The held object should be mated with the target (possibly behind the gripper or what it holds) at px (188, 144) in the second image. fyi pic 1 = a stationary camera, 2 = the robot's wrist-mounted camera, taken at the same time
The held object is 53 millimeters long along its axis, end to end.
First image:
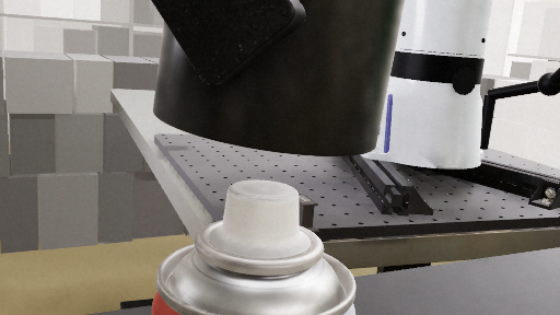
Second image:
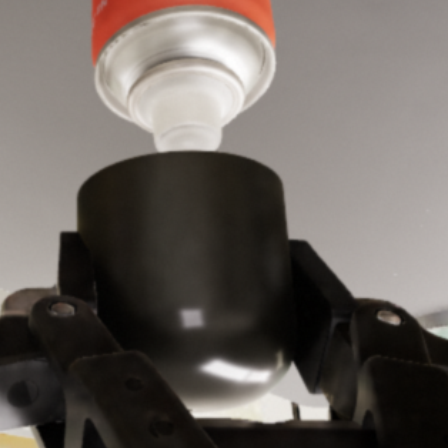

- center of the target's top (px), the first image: (263, 188)
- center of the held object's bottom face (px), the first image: (265, 125)
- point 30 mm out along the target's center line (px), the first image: (272, 65)
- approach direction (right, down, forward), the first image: [-0.08, 0.97, 0.22]
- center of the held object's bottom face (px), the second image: (178, 198)
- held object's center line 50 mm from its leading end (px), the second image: (187, 396)
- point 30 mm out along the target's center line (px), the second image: (195, 246)
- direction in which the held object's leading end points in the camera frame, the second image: [0.01, -0.93, 0.37]
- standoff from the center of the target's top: 1.6 cm
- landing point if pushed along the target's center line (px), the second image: (174, 145)
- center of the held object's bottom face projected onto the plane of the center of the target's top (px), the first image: (260, 192)
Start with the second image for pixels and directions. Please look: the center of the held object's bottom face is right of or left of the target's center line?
left
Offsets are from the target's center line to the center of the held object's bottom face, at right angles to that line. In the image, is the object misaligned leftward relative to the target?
Yes
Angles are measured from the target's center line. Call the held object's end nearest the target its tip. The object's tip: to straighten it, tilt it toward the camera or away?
Away, by 5°.
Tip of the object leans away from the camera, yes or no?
No
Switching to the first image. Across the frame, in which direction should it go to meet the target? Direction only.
right
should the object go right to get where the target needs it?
yes
